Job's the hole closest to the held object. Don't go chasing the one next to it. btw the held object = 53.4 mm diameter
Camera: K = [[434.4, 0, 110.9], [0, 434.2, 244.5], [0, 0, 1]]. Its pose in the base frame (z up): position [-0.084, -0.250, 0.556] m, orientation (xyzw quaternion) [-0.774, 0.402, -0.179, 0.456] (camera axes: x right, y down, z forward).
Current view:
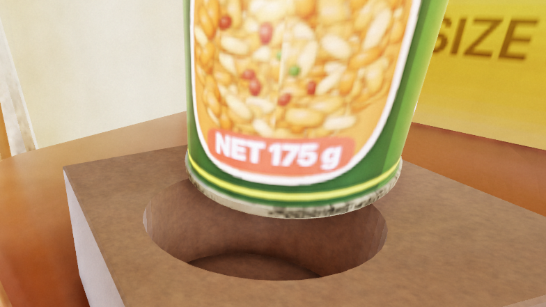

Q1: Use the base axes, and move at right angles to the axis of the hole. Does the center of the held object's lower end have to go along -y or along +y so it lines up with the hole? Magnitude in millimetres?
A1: -y, 2.1 mm
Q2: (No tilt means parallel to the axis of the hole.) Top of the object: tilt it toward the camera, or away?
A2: Away
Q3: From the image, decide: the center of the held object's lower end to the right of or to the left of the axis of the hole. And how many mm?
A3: Right, 5.4 mm
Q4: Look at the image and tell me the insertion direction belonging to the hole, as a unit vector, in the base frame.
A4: [0.00, 0.00, -1.00]
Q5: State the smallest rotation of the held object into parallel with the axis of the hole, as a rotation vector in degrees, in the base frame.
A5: [-2, 8, 0]
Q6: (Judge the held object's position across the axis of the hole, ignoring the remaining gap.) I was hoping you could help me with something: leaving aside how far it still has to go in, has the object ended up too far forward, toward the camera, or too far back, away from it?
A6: back
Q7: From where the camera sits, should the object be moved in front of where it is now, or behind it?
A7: in front
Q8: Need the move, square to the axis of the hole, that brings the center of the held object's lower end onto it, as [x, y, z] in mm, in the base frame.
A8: [-23.5, -2.1, 0.0]
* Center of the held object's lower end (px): [284, 161]
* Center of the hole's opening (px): [256, 213]
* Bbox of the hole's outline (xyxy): [144, 169, 387, 280]
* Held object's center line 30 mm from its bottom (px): [298, 45]
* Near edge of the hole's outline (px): [246, 278]
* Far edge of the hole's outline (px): [263, 170]
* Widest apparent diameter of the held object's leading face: 214 px
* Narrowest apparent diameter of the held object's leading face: 101 px
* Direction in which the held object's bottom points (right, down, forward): [0.15, 0.76, 0.63]
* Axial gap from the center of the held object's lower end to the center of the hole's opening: 4.6 mm
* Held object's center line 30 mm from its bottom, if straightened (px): [299, 40]
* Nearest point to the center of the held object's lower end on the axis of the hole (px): [258, 195]
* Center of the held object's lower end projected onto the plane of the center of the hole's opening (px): [282, 176]
